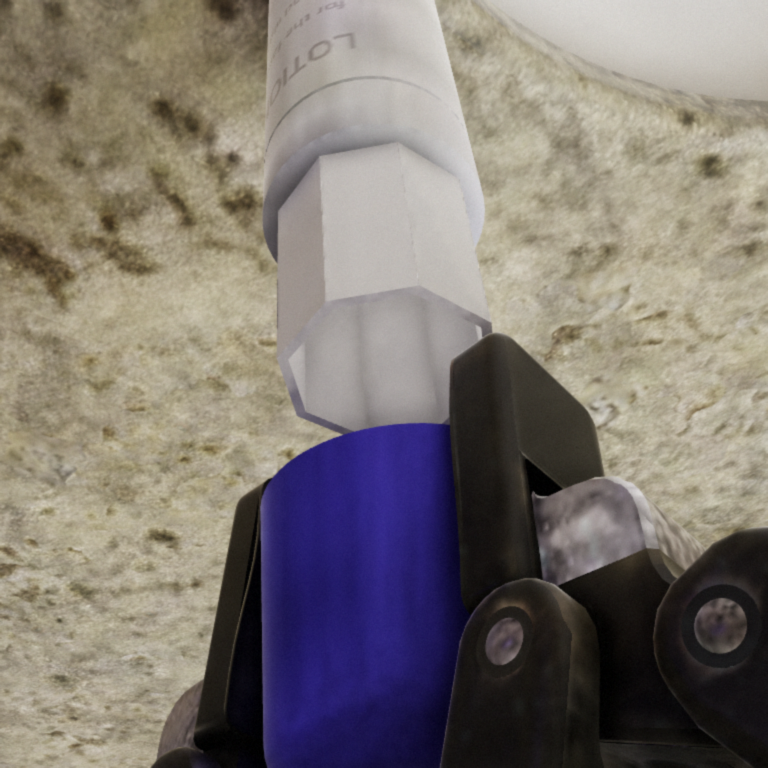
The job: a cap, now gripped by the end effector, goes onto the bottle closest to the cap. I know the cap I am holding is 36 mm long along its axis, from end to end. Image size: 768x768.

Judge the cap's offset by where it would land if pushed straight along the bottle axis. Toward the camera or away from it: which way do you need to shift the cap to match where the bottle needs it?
Toward
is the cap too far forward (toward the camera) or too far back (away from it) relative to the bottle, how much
too far back, 9.0 mm
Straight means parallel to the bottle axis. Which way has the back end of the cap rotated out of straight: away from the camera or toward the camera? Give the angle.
Away from the camera, 5°
